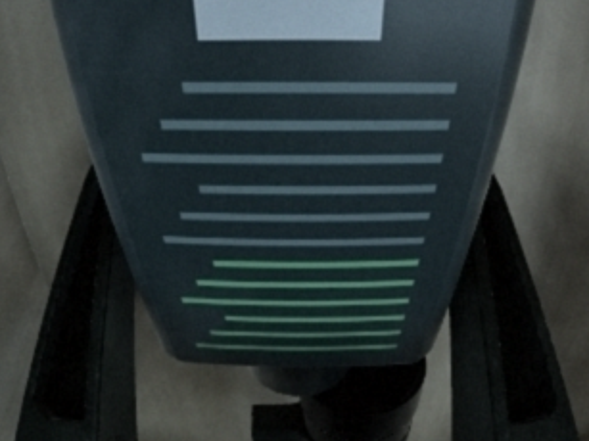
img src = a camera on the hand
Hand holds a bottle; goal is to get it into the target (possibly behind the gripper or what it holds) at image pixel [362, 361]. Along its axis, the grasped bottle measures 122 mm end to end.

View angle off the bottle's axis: 28.6 degrees
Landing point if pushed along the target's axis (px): (299, 358)
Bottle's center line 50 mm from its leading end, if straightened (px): (292, 201)
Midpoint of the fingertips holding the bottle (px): (295, 166)
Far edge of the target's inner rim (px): (360, 319)
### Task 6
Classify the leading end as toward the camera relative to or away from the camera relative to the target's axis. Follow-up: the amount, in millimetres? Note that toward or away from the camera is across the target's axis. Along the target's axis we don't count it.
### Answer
Away, 1.0 mm
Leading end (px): (299, 346)
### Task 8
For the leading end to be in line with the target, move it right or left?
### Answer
Right
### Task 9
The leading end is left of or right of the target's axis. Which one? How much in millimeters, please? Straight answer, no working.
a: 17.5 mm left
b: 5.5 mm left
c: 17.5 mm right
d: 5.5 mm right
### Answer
a
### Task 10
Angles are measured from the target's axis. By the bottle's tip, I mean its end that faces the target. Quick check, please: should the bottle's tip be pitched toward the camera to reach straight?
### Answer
Yes
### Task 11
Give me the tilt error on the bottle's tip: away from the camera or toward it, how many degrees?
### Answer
Away from the camera, 10.0°
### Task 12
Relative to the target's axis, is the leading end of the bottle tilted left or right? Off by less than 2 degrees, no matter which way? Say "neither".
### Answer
neither
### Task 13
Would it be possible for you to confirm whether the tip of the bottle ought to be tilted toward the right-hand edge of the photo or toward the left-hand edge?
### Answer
It ought to be tilted toward the right-hand edge.
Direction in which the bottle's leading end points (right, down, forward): [-0.01, 0.82, 0.57]
